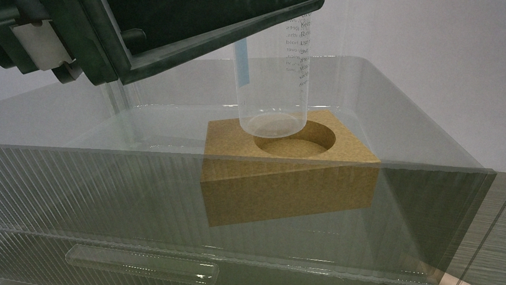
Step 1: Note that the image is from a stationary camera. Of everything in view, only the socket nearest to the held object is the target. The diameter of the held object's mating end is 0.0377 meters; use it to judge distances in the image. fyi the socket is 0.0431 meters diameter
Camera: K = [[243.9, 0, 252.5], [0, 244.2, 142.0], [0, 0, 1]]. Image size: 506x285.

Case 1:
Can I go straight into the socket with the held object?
No. Shift the held object 11 mm right and 11 mm closer to the camera. Then slide it straight in.

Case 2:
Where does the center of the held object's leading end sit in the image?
[272, 123]

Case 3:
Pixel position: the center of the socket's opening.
[293, 135]

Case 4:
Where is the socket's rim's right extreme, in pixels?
[335, 135]

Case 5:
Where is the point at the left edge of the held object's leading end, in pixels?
[241, 124]

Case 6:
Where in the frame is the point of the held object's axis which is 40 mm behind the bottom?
[270, 50]

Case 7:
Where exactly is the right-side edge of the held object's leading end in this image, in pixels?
[305, 123]

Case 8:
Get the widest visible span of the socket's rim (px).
83 px

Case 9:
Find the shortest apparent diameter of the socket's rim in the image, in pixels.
38 px

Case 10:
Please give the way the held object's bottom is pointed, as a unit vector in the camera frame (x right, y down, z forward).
[0.06, 0.86, 0.50]

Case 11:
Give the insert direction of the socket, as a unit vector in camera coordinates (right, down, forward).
[0.06, 0.87, 0.49]

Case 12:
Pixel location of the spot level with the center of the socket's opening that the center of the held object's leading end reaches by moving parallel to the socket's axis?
[273, 126]

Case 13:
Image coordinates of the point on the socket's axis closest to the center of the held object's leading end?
[293, 132]

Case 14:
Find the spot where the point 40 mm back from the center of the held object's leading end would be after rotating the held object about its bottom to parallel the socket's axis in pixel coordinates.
[271, 50]
